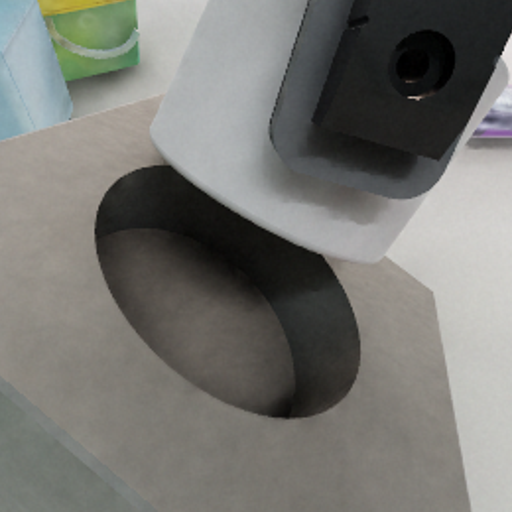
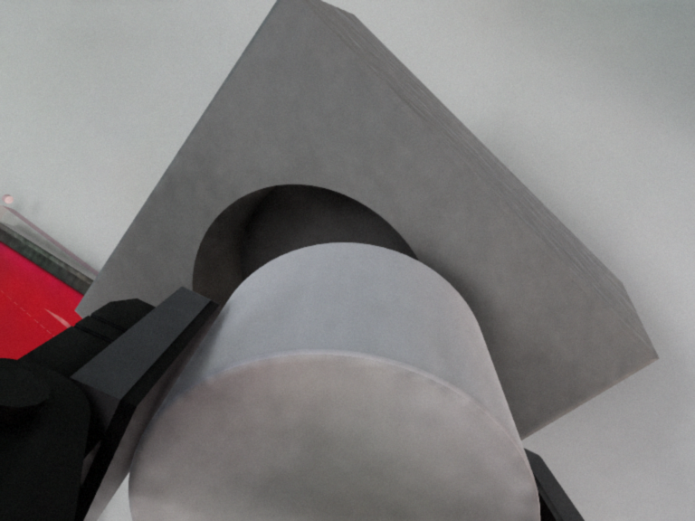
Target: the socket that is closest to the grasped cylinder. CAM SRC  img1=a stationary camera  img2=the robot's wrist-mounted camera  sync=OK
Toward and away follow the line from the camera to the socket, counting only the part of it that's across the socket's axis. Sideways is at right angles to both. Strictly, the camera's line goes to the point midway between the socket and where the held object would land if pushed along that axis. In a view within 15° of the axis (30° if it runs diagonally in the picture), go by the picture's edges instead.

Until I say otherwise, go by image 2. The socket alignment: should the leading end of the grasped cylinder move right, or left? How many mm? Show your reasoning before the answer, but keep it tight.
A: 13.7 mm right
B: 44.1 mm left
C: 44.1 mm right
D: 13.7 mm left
Leading end at [347, 367], socket at [305, 315]
Gap along the axis ≈ 9.9 mm
Pushed straight in, it lands at [362, 344]
Its miss has a component of 62.2 px right
Scale that way ≈ 4.55 px/mm
Offset = 62.2 / 4.55 = 13.7 mm
Answer: D
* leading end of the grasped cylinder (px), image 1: [263, 189]
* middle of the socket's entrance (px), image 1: [239, 264]
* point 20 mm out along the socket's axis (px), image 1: [301, 192]
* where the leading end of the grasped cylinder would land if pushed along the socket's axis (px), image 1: [238, 220]
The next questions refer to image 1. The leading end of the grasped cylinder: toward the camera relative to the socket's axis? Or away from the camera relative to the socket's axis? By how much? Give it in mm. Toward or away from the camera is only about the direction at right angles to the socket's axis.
away, 12.9 mm
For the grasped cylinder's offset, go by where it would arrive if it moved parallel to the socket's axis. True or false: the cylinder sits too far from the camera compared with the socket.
True
